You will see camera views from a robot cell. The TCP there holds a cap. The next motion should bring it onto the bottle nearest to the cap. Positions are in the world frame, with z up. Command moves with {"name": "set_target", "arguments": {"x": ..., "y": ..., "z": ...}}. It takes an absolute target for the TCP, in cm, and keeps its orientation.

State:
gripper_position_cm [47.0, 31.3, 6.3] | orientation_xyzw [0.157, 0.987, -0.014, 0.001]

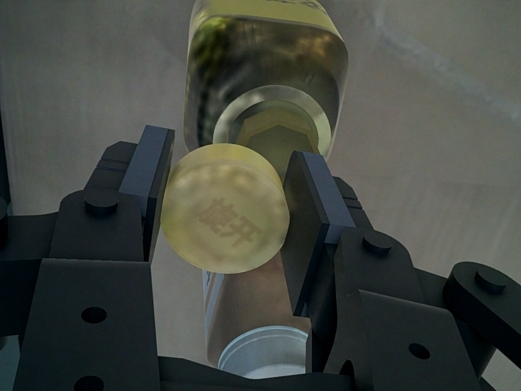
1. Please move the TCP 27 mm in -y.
{"name": "set_target", "arguments": {"x": 47.0, "y": 28.6, "z": 6.3}}
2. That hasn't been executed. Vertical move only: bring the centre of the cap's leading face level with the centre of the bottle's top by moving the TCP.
{"name": "set_target", "arguments": {"x": 47.0, "y": 31.3, "z": 4.6}}
